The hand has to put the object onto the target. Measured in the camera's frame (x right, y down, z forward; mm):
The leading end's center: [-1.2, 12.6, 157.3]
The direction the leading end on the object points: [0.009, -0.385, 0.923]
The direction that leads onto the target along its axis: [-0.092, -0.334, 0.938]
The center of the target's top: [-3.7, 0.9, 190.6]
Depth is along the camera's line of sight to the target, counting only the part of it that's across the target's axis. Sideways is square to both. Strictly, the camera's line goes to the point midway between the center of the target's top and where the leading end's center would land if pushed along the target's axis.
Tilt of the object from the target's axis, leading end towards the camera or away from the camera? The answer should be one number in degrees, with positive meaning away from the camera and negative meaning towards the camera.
-2
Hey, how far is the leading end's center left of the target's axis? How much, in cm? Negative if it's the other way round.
0.08
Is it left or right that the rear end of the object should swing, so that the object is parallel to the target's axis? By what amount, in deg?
right, 6°
